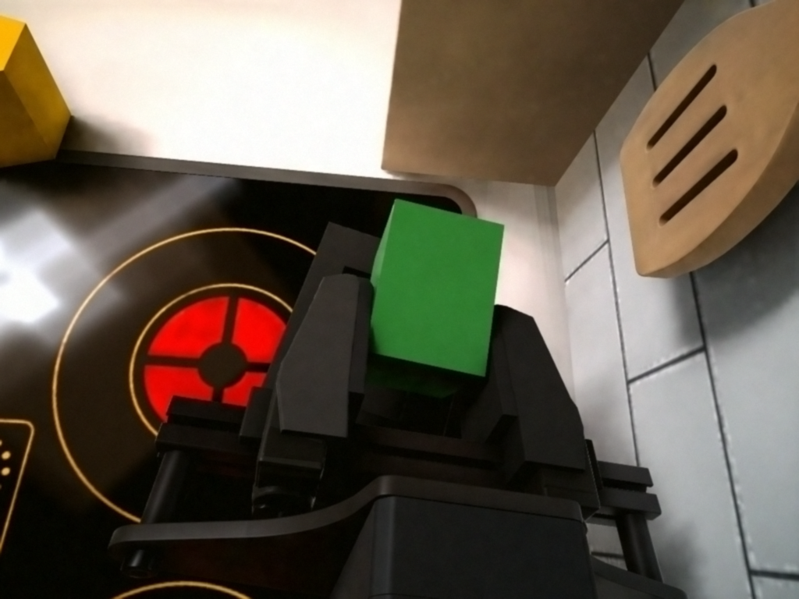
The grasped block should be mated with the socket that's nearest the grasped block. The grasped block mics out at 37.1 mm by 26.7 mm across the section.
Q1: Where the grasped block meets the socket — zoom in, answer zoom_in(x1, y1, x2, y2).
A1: zoom_in(230, 230, 550, 550)
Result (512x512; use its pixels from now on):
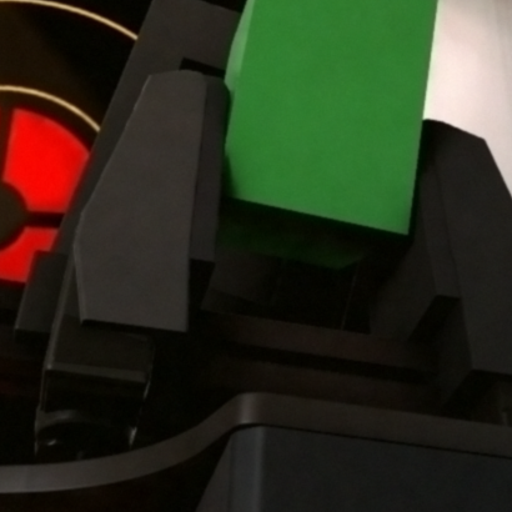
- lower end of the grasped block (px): [283, 154]
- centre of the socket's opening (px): [226, 176]
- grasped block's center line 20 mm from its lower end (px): [306, 123]
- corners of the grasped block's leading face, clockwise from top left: [231, 45], [368, 76], [339, 270], [191, 239]
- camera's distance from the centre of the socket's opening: 16.2 cm
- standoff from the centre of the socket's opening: 5 mm
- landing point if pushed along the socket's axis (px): [280, 163]

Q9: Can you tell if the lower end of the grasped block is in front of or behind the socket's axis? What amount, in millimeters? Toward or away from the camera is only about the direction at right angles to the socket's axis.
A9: 6 mm behind

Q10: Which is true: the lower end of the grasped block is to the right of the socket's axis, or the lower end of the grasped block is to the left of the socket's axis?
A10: right

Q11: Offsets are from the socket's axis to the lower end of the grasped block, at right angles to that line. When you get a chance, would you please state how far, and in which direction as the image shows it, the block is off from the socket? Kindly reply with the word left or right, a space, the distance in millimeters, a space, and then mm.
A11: right 9 mm

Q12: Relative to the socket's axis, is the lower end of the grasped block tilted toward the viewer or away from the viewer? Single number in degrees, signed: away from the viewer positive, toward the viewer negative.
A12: 4

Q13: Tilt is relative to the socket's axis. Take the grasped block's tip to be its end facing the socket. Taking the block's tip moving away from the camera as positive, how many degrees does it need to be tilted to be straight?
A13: -4°

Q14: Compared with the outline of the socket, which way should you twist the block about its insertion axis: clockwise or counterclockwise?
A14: Twist it clockwise.

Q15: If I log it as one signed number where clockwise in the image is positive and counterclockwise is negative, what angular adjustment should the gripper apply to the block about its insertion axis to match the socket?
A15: 7°

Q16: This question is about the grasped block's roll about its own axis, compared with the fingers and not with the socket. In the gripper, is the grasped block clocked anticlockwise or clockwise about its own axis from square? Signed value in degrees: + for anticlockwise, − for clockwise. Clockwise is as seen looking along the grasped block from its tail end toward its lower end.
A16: -3
